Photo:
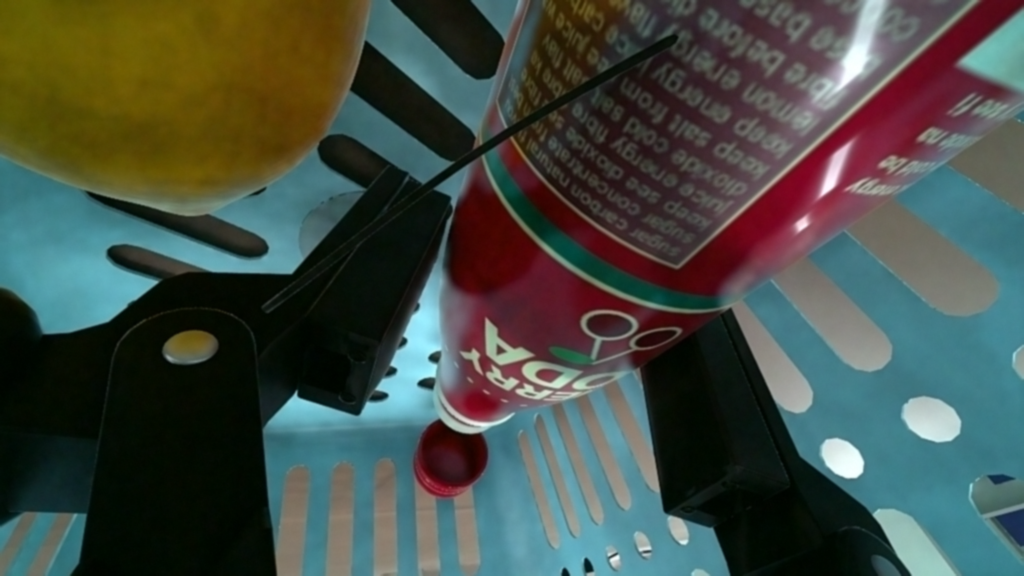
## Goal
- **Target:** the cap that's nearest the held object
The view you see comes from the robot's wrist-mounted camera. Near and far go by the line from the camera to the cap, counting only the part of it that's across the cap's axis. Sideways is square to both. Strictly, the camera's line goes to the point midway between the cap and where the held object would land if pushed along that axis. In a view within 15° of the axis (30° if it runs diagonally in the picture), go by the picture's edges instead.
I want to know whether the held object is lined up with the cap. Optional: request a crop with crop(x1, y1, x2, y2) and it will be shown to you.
crop(230, 100, 690, 560)
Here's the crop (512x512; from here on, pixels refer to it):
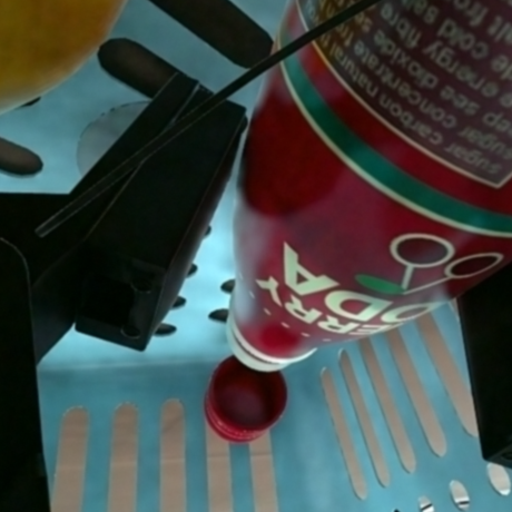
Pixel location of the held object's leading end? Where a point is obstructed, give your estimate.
(266, 329)
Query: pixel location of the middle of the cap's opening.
(249, 389)
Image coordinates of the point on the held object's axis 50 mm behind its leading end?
(311, 268)
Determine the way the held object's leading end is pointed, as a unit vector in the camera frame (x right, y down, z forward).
[-0.32, 0.53, 0.78]
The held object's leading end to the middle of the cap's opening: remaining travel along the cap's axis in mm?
38.6 mm
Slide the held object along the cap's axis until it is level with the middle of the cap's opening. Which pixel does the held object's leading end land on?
(240, 375)
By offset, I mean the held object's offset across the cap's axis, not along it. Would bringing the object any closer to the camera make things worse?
No
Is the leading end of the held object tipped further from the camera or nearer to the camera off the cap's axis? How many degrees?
further, 10°
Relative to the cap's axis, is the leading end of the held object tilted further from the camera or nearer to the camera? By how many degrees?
further, 10°
